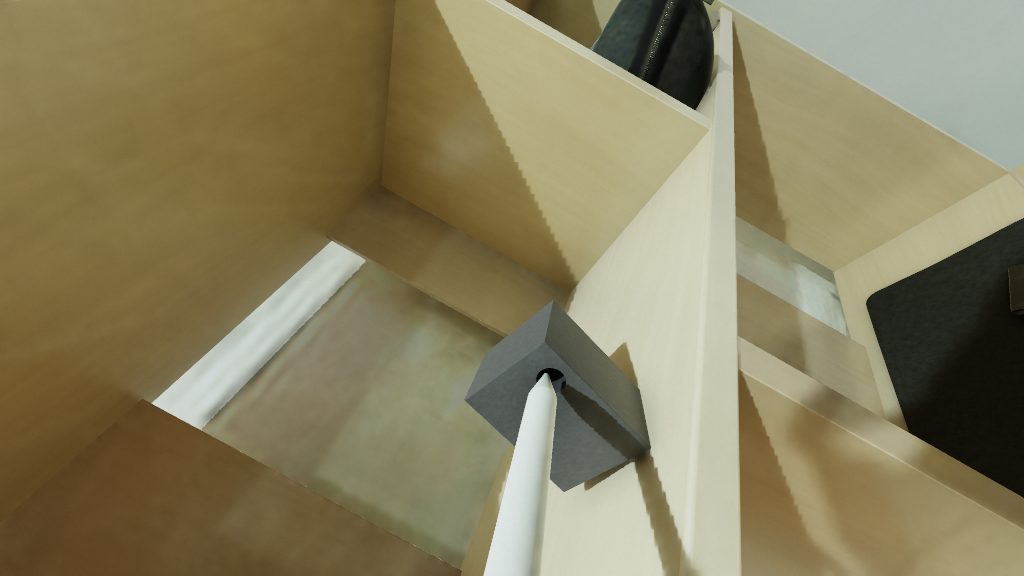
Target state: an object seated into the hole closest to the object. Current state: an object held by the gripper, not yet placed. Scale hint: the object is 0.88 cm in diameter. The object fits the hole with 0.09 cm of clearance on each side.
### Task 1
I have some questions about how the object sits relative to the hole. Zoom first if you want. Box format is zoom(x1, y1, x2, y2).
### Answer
zoom(510, 330, 640, 460)
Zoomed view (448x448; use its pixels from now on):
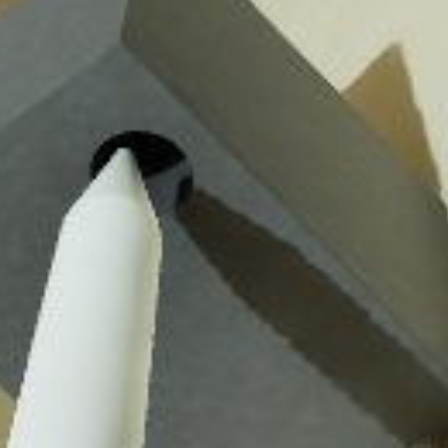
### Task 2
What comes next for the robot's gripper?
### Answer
Swing the object's tail end 10° to the far side, pivoting on its leading end. Move the object 1.9 mm right and 3.0 mm to the far side. Then slide it straight in.
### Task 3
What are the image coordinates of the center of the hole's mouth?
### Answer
(141,174)
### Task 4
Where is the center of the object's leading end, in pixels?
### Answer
(125,154)
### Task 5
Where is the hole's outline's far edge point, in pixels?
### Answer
(134,216)
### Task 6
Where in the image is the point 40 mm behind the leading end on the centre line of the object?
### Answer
(83,404)
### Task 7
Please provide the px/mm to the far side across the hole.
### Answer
8.0
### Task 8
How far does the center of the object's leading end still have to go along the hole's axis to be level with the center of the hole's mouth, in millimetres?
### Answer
1.3 mm
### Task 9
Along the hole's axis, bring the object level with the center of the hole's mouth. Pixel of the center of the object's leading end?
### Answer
(126,146)
